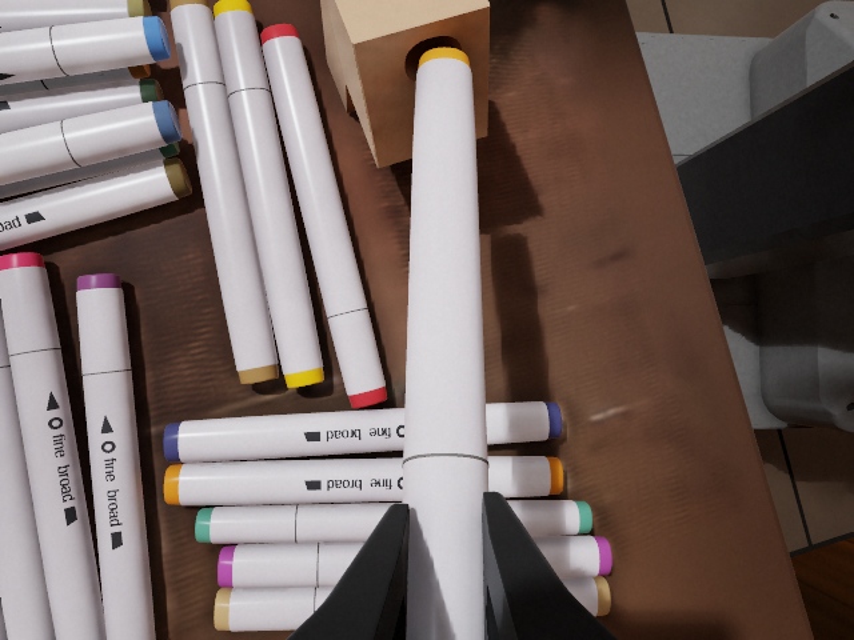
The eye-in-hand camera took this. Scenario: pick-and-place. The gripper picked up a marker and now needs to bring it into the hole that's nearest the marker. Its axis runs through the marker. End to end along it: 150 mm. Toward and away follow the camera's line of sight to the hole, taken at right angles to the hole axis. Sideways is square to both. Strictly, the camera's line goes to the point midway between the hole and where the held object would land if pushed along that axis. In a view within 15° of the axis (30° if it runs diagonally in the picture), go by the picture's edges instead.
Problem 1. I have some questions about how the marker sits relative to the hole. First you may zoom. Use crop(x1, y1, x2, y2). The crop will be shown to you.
crop(360, 0, 620, 260)
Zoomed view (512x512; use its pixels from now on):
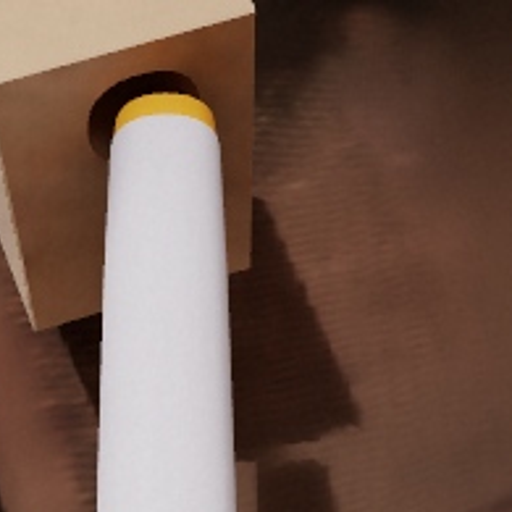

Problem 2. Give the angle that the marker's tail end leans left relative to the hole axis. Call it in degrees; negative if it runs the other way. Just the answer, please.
+17

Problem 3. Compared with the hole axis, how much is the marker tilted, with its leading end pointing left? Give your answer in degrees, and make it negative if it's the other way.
-17

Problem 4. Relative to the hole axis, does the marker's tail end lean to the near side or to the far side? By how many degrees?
near side, 8°

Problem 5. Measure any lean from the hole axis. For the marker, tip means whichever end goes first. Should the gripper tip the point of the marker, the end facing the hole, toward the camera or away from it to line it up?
Toward the camera

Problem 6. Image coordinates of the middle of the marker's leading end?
(165, 127)

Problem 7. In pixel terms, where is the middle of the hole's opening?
(143, 118)

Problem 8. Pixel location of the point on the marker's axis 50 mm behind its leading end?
(165, 401)

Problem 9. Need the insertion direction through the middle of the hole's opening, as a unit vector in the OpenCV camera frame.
[-0.31, -0.83, 0.46]

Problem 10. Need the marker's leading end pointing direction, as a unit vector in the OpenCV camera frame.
[0.01, -0.87, 0.49]

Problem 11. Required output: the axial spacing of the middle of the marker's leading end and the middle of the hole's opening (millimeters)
2.8 mm

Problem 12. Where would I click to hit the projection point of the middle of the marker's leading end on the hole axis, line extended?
(150, 131)

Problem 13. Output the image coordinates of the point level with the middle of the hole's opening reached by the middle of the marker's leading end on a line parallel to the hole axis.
(158, 115)
